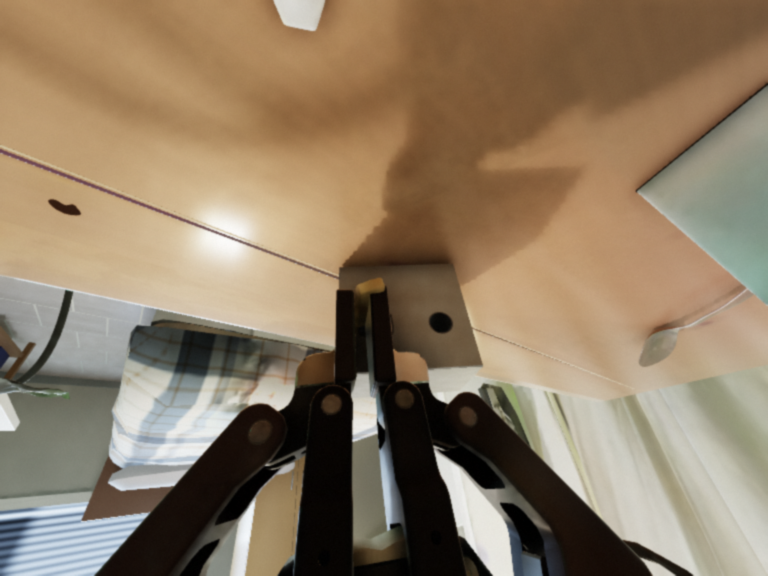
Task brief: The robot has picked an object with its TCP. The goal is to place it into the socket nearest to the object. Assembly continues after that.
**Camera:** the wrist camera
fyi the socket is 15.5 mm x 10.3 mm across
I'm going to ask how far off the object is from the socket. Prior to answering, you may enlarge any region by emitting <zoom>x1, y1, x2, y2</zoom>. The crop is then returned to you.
<zoom>310, 260, 410, 360</zoom>
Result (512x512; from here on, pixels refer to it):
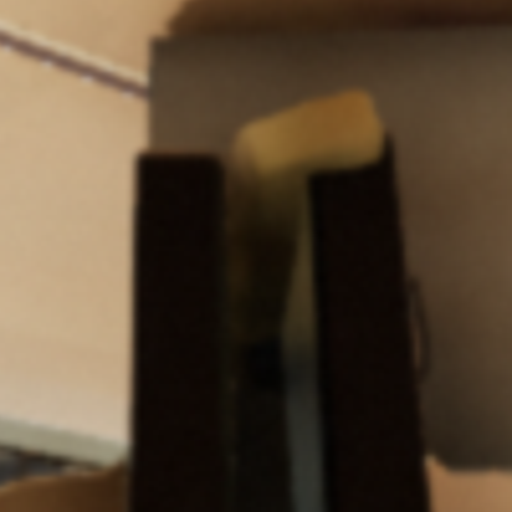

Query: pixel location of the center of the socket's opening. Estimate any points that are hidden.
(332, 336)

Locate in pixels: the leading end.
(277, 319)

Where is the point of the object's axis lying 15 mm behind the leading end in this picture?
(295, 220)

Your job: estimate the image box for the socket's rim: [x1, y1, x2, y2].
[245, 283, 419, 387]

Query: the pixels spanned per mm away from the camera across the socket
10.0

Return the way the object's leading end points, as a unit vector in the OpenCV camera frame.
[-0.15, 0.63, 0.76]

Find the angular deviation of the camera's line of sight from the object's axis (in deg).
32.5

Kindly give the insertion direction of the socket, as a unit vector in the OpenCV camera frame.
[-0.04, 0.58, 0.81]

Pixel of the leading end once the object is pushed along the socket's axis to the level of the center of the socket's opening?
(278, 328)

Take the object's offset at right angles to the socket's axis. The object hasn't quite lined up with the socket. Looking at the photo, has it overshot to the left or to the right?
It has overshot to the left.

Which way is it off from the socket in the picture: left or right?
Left

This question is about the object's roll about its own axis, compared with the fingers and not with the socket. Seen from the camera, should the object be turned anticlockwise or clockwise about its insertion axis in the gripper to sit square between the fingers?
Clockwise

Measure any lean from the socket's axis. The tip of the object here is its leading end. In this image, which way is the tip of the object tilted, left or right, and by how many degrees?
Left, 6.7 degrees

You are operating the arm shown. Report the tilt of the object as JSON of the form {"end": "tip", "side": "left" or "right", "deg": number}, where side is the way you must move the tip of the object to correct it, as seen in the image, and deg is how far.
{"end": "tip", "side": "right", "deg": 6.7}

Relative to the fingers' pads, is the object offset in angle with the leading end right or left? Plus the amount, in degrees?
0.8 degrees left

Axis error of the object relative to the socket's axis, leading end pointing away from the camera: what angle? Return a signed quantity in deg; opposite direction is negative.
-3.7

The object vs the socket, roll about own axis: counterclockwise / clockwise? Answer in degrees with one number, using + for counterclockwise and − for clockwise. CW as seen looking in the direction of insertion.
17.7

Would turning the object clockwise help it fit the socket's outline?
Yes.

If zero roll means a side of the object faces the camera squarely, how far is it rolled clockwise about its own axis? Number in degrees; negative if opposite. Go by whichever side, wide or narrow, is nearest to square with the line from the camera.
-28.4
